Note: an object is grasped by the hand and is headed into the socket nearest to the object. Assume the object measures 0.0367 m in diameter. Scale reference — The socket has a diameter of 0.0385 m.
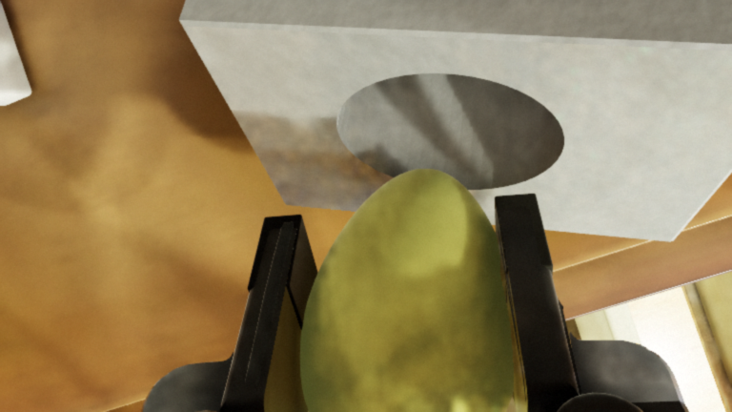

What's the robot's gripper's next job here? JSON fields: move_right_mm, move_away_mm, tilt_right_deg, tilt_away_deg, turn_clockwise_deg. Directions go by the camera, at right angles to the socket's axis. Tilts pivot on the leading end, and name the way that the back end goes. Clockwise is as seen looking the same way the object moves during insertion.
{"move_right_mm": 2.3, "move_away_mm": -12.6, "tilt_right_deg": -1, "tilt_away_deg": 0, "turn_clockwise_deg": 0}
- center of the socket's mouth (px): [447, 140]
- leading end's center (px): [429, 173]
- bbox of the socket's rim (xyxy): [336, 73, 564, 189]
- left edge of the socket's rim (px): [336, 128]
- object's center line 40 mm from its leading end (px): [403, 388]
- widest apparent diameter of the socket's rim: 229 px
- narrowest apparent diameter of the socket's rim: 114 px
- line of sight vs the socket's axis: 60°
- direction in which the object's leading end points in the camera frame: [0.15, -0.91, 0.39]

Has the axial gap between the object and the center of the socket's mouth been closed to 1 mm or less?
yes
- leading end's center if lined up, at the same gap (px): [446, 141]
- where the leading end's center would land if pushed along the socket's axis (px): [430, 172]
